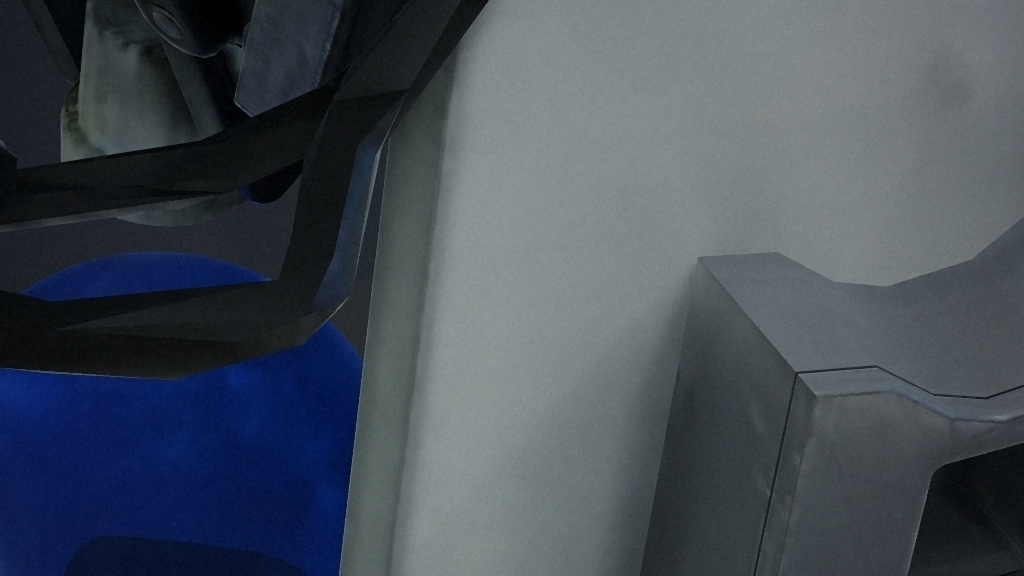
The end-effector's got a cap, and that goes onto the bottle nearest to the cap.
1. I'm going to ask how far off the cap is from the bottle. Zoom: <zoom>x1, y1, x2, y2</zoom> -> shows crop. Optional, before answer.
<zoom>0, 0, 490, 490</zoom>
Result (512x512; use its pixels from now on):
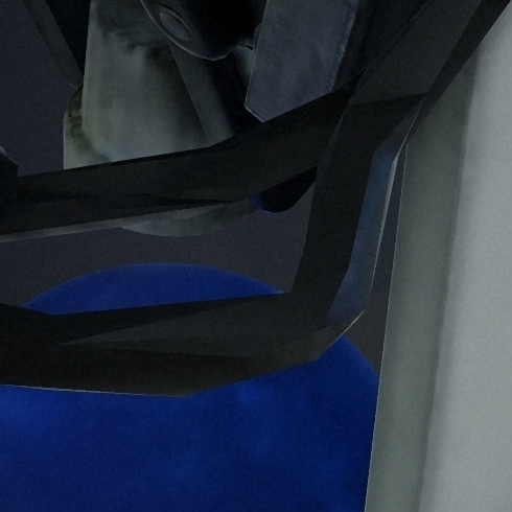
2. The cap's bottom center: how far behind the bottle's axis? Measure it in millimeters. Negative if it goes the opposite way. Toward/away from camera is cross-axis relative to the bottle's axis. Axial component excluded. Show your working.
Bottom at (171, 167), bottle at (174, 297)
Gap along the axis ≈ 22.0 mm
Pushed straight on, it lands at (162, 312)
Its miss has a component of 15.2 px toward the viewer
Scale that way ≈ 5.09 px/mm
Offset = 15.2 / 5.09 = 3.0 mm
Answer: -3.0
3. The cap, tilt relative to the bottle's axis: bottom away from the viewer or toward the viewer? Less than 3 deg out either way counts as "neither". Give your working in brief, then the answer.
If it were straight, the cap would be seen about 54° from end-on
It's seen about 49° from end-on
Its back end leans 54 - 49 = 5° toward the viewer, so its bottom points away from the viewer
Answer: away
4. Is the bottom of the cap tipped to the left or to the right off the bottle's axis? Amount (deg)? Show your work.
Bottom at (171, 167)
10 mm back along its center line: (173, 102)
If it were straight, that would be at (175, 98)
The difference has a component of 2.2 px to the left
At about 8.6 px/mm, that's 2.2 / 8.6 = 0.3 mm
Its back end leans asin(0.3 / 10) = 2° that way, so its bottom points to the right
Answer: right, 2 deg
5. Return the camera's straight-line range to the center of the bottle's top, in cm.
47.7 cm
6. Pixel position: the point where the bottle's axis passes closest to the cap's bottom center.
(183, 153)
